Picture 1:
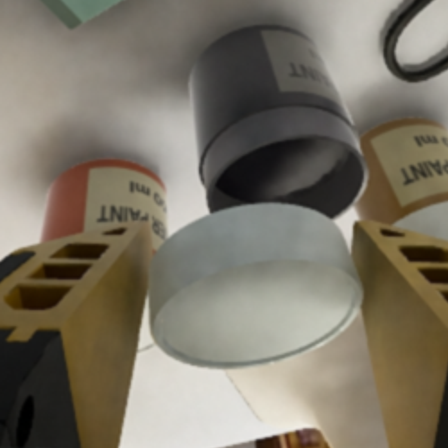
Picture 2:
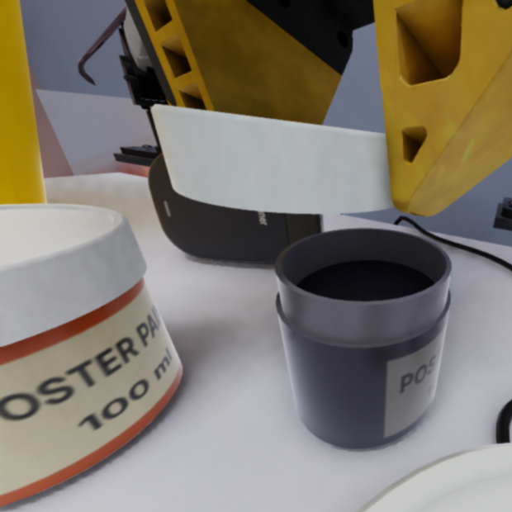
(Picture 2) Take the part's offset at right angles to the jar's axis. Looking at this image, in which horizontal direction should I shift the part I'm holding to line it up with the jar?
To the right.
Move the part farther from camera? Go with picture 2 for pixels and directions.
No
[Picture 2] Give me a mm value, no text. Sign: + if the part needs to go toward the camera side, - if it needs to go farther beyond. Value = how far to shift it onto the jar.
7
